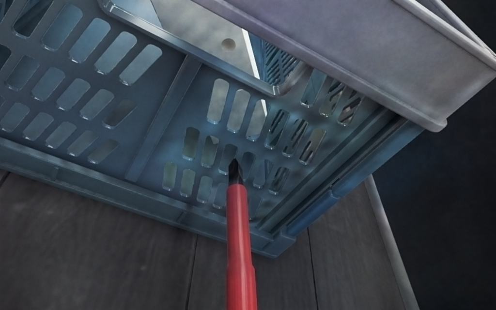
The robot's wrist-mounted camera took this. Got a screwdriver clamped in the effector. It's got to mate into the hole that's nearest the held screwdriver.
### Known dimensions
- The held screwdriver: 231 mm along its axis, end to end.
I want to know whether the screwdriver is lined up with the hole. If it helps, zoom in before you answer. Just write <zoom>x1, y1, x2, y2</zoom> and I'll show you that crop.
<zoom>70, 0, 350, 280</zoom>
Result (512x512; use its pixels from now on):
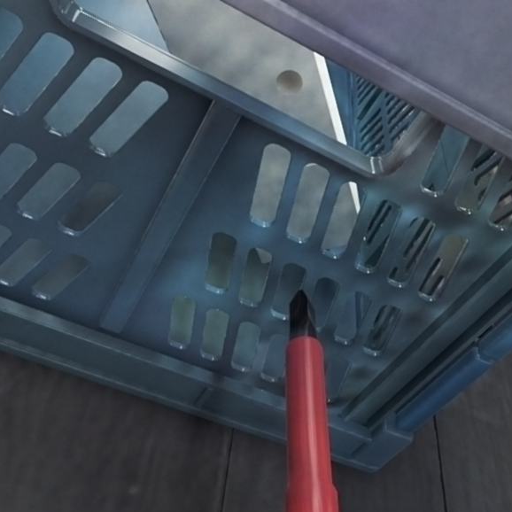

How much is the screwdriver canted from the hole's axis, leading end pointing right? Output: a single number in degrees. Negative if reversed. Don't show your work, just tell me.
1

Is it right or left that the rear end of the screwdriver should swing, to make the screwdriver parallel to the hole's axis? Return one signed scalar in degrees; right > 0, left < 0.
1

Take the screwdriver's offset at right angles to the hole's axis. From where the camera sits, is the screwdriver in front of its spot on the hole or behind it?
behind

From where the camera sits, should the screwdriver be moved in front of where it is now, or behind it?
in front

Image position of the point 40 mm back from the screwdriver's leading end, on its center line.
(308, 459)

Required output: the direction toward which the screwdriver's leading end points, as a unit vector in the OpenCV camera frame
[-0.06, -0.72, 0.69]

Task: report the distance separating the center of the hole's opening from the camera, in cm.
20.8 cm

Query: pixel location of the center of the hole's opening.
(289, 82)

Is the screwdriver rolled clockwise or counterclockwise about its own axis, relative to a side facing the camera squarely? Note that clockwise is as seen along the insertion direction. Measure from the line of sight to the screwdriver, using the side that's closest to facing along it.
counterclockwise

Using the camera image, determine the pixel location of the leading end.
(301, 291)

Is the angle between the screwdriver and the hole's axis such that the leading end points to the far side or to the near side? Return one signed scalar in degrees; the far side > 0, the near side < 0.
0

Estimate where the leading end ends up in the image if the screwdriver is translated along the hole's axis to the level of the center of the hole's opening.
(289, 89)
